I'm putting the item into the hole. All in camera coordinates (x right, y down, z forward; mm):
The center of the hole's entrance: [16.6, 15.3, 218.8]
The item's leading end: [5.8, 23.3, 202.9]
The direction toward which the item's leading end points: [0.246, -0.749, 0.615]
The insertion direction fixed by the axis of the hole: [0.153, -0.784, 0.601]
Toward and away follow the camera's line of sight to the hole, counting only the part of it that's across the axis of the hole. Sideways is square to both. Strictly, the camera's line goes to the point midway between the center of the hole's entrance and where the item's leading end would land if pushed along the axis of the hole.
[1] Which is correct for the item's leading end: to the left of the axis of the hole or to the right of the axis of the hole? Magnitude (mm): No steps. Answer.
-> 8.5 mm left

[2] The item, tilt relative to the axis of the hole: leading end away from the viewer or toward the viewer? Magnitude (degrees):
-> 2° away

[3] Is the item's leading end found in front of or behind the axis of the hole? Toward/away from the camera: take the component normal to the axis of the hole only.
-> in front

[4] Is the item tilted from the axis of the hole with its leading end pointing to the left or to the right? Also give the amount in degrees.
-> 6° right
